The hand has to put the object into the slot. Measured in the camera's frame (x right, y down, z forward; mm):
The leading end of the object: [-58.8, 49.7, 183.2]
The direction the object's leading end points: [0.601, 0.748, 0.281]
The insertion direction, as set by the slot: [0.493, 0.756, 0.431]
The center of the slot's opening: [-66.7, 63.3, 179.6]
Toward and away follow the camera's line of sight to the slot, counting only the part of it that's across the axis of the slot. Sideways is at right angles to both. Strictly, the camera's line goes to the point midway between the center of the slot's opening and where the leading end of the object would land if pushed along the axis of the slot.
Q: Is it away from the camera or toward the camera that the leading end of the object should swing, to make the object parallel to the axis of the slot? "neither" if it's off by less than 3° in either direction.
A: away
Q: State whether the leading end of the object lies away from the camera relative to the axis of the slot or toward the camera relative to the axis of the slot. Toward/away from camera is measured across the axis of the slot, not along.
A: toward
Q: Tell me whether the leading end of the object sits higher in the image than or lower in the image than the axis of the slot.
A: higher
